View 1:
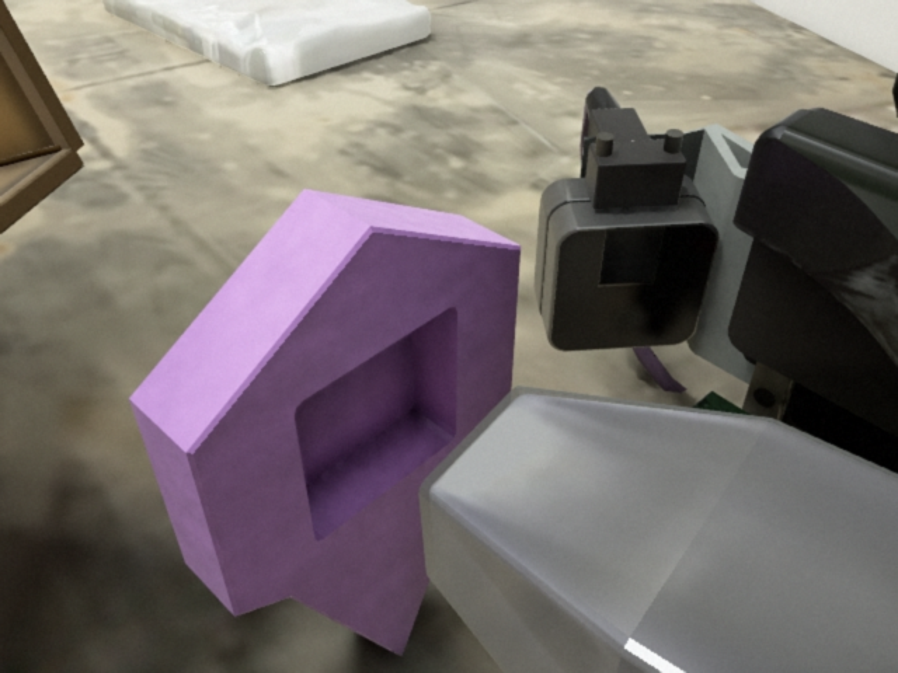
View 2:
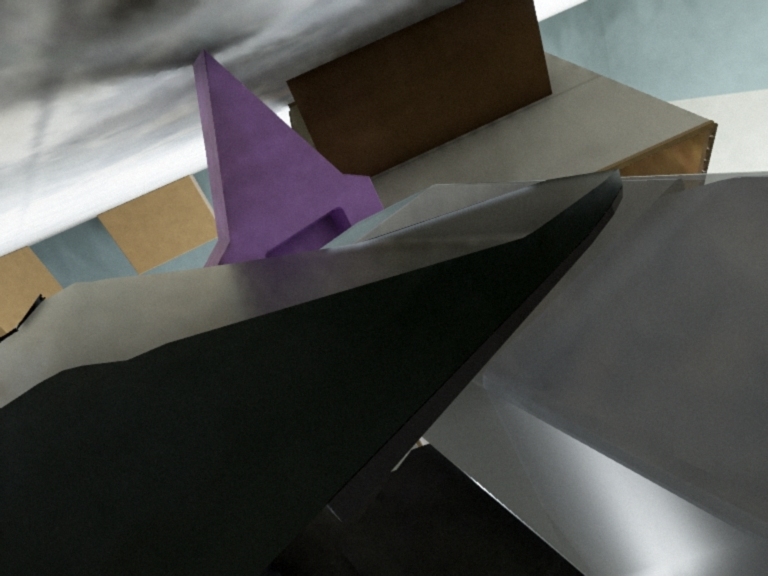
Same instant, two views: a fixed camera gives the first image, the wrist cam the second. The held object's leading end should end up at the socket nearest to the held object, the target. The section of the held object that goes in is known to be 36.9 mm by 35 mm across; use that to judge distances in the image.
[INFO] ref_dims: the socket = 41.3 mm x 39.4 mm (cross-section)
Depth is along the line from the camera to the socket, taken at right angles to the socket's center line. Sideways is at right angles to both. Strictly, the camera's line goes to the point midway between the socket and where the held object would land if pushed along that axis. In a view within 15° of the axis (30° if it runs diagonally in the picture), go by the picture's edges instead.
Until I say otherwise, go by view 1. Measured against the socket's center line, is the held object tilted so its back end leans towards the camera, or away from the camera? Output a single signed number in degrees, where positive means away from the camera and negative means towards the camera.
+3
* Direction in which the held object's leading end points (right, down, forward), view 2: [-0.51, -0.19, 0.84]

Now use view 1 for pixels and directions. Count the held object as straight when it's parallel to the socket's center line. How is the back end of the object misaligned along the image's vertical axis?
Tilted up

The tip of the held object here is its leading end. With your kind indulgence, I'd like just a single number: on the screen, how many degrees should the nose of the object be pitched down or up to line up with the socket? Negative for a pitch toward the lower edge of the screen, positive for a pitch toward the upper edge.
+6°
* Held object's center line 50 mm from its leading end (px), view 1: (722, 627)

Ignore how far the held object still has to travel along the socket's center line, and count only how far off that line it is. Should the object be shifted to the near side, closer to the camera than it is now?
Yes

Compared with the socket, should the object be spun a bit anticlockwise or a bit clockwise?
clockwise

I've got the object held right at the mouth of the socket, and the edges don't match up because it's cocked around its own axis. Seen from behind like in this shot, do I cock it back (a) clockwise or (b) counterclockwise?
a
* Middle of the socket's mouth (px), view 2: (325, 267)
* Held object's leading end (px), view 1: (472, 481)
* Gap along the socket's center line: 22.2 mm
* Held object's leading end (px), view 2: (347, 272)
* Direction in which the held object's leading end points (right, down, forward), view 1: [-0.79, -0.39, 0.47]

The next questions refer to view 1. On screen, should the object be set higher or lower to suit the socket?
lower
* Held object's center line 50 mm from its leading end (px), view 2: (422, 300)
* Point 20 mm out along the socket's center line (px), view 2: (349, 271)
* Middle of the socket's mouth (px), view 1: (386, 424)
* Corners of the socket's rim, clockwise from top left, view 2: (262, 254), (340, 204), (377, 278), (310, 330)
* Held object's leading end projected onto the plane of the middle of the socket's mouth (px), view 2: (321, 268)
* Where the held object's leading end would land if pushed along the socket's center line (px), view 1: (393, 422)
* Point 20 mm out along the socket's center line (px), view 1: (457, 478)
